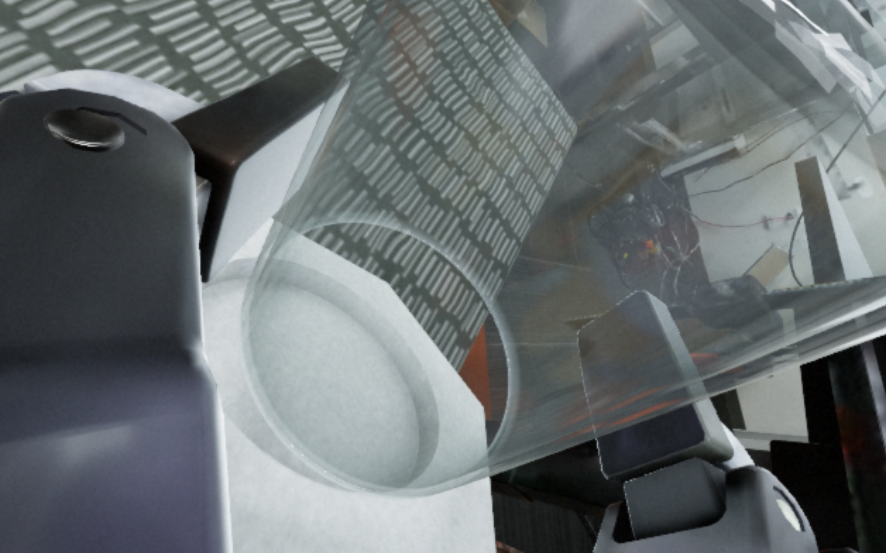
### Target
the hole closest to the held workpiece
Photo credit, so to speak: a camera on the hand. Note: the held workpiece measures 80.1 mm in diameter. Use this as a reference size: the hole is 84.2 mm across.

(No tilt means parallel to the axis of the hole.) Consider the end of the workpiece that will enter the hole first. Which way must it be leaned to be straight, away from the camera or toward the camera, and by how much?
Toward the camera, 26.6°

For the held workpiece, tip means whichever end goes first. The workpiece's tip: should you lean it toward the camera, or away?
toward

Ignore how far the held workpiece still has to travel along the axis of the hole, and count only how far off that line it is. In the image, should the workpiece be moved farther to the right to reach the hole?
No

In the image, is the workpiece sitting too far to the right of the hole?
Yes

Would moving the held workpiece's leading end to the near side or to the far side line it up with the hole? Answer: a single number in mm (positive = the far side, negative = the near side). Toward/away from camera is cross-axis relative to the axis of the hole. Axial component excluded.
6.3

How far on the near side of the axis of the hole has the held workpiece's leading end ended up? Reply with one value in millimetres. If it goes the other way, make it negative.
6.3
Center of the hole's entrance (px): (338, 353)
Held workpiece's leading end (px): (400, 331)
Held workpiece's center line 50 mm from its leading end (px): (521, 216)
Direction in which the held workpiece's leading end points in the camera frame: [-0.54, 0.55, 0.64]
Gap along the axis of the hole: 22.2 mm
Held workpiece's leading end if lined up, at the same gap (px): (384, 304)
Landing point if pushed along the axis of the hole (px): (350, 382)
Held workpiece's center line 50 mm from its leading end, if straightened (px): (531, 197)
